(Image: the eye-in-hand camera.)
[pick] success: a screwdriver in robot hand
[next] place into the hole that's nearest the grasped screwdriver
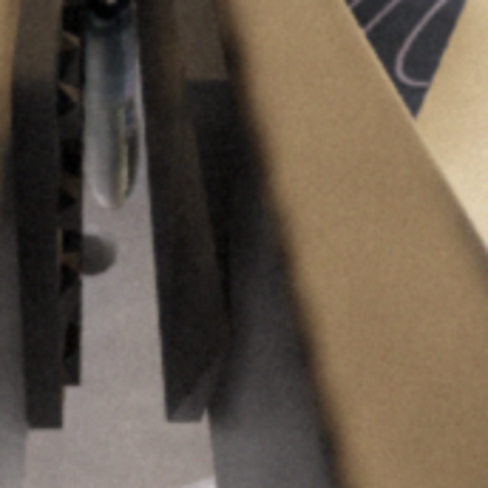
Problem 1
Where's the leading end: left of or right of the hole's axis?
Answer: right
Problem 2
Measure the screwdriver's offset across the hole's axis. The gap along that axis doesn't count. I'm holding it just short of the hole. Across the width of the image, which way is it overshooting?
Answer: To the right.
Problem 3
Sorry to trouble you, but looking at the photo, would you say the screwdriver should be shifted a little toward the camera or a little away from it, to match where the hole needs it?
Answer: toward
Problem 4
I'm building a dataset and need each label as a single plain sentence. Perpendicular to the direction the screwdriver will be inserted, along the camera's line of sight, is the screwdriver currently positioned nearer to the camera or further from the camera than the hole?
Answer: It is positioned further from the camera.
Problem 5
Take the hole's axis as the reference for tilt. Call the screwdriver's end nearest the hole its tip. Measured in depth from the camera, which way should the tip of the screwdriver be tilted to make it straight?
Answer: Toward the camera
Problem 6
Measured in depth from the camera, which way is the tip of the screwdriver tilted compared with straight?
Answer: Away from the camera
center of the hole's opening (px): (89, 249)
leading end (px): (112, 191)
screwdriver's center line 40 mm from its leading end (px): (112, 26)
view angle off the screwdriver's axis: 23°
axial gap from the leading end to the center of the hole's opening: 9.7 mm
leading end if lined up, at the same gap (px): (88, 212)
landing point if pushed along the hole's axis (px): (112, 228)
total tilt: 9°
